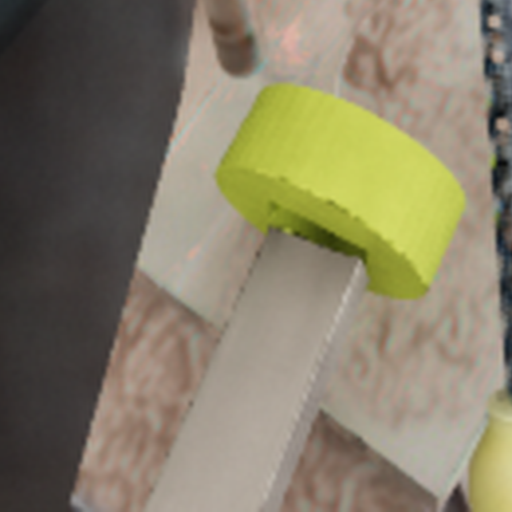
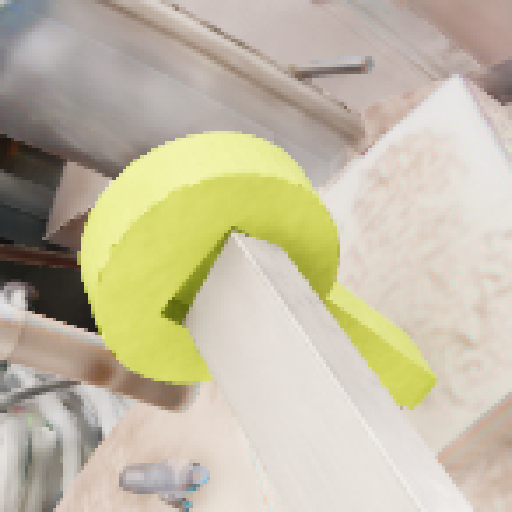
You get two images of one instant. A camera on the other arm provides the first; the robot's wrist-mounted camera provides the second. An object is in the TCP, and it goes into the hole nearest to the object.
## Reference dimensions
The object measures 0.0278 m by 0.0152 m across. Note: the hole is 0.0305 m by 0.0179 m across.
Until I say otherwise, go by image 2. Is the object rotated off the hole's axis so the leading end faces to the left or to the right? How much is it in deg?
3 degrees left

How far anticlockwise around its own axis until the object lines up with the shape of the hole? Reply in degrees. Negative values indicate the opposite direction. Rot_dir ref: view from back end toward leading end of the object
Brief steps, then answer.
Across its leading end, its midline runs from [206, 328] to [257, 238]
Matched to the hole, that would run from [198, 325] to [265, 242]
So it's rolled about 11° anticlockwise
Final answer: -11

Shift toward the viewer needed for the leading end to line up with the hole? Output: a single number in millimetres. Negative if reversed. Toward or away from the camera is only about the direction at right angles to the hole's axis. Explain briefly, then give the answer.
Image 2: leading end at [231, 283], hole at [219, 283]
Image 1: leading end at [319, 252], hole at [318, 234]
Let g be the gap along the axis, d the offset away from image 2's camera, and s the offset to the right in image 2
s ≈ 2.5 mm
In image 2 it looks 1.7 mm out along the axis: 0.58 g + 0.82 d - 0.01 s = 1.7
In image 1 it looks 3.8 mm out along the axis: 0.97 g + 0.23 d + 0.08 s = 3.8
Solving: g = 3.9 mm, d = -0.6 mm
Final answer: -0.6

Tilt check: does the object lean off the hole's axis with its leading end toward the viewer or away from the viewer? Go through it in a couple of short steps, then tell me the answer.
If it were straight, the object would be seen about 36° from end-on
It's seen about 33° from end-on
Its back end leans 36 - 33 = 3° toward the viewer, so its leading end points away from the viewer
Final answer: Away

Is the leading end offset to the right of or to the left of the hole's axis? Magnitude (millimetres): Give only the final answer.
2.5 mm right

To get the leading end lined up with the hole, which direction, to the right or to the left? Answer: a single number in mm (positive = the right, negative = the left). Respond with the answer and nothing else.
-2.5
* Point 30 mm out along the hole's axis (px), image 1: [264, 341]
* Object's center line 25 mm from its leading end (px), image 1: [280, 345]
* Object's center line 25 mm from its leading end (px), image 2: [259, 328]
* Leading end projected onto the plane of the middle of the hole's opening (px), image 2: [227, 276]
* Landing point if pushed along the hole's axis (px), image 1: [326, 239]

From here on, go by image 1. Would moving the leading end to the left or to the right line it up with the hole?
Left
